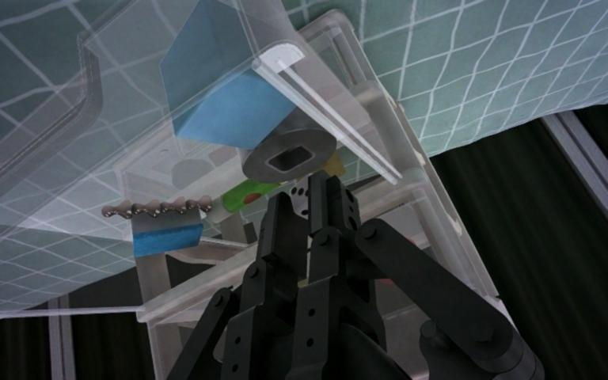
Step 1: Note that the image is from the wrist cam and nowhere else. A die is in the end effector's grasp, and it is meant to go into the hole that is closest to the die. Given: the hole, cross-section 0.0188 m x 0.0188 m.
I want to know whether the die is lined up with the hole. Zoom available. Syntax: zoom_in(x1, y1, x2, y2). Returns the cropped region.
zoom_in(250, 130, 370, 250)
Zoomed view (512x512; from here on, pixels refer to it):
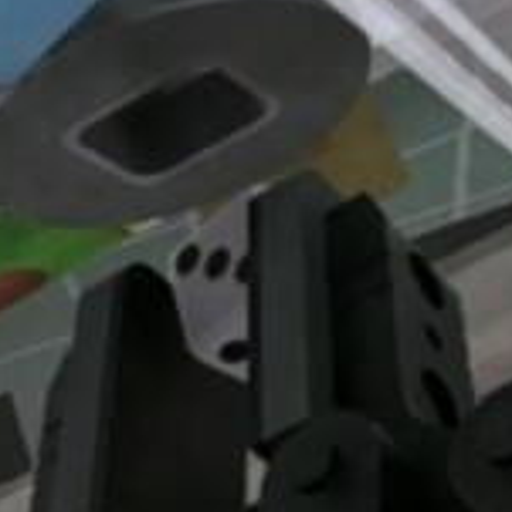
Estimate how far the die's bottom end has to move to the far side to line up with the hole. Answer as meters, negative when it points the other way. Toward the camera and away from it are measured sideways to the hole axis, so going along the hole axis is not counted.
0.000
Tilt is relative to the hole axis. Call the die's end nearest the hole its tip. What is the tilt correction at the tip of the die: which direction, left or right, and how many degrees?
Left, 3°
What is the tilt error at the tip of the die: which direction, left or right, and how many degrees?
Right, 3°
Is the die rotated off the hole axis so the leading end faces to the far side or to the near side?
Far side
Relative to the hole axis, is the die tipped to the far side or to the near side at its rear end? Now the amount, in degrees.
20° to the near side
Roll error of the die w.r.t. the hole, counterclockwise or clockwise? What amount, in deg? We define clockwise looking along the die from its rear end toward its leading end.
13° counterclockwise
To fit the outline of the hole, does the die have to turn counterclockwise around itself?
No
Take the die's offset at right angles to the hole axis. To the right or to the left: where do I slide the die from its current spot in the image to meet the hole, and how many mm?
To the left, 4 mm
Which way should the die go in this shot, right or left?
It should go left.
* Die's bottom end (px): [253, 240]
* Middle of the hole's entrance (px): [174, 123]
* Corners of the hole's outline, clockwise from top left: [67, 136], [204, 59], [275, 111], [147, 181]
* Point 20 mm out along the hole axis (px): [226, 270]
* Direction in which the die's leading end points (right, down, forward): [-0.20, -0.71, 0.68]
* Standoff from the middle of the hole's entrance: 0.018 m
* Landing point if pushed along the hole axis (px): [205, 110]
